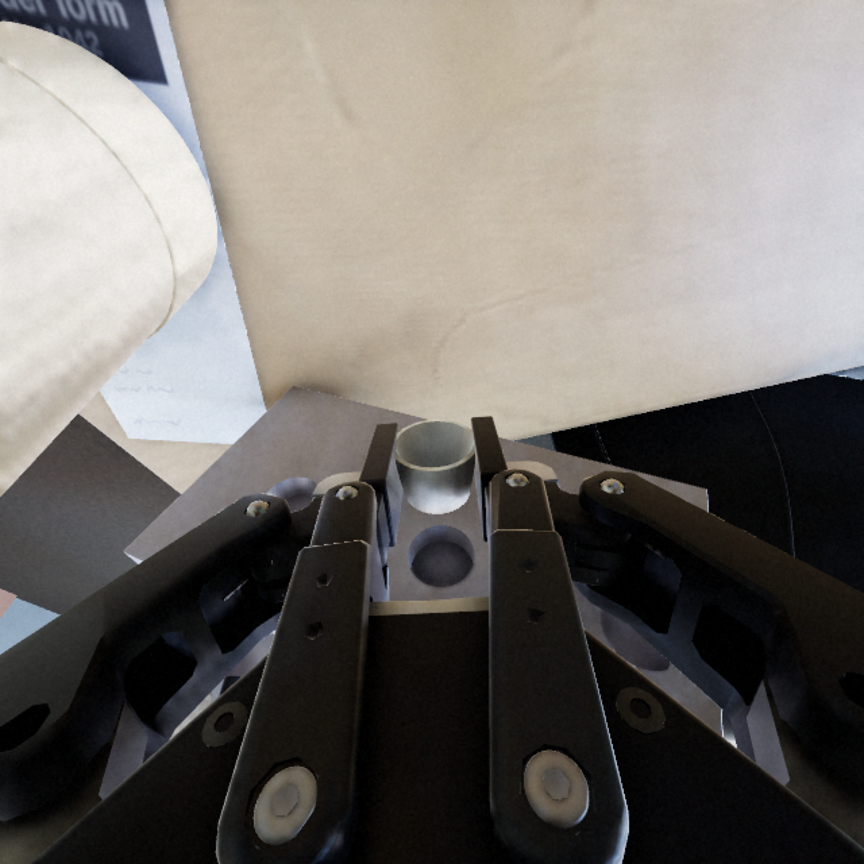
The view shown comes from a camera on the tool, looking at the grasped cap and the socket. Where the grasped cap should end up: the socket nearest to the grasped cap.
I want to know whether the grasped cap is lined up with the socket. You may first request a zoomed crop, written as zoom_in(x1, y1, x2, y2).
zoom_in(350, 410, 570, 630)
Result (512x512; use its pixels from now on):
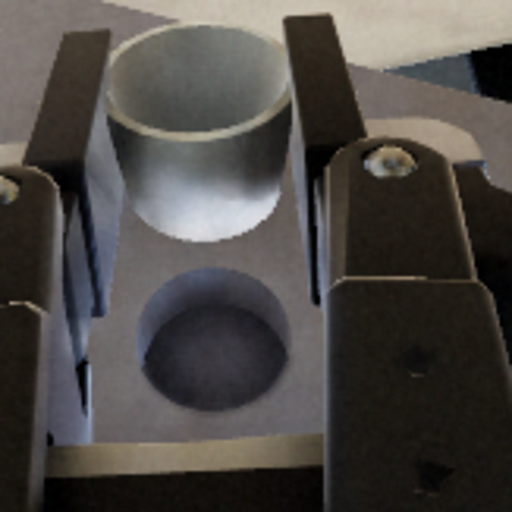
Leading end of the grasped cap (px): (205,189)
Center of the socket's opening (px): (212,335)
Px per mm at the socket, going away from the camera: 5.7
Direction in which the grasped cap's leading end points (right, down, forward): [0.06, 0.82, 0.56]
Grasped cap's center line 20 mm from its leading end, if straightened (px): (198,95)
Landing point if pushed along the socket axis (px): (213,304)

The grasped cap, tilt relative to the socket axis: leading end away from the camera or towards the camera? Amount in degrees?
Towards, 10.7°

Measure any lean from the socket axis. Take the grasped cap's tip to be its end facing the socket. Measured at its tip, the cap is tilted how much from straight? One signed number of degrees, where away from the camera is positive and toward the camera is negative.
-10.7°

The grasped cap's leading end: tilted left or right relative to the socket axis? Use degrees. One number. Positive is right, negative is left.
0.0

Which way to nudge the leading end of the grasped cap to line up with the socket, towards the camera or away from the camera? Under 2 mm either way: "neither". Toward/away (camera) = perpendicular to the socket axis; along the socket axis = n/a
Towards

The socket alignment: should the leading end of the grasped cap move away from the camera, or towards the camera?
Towards
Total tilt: 10.7°
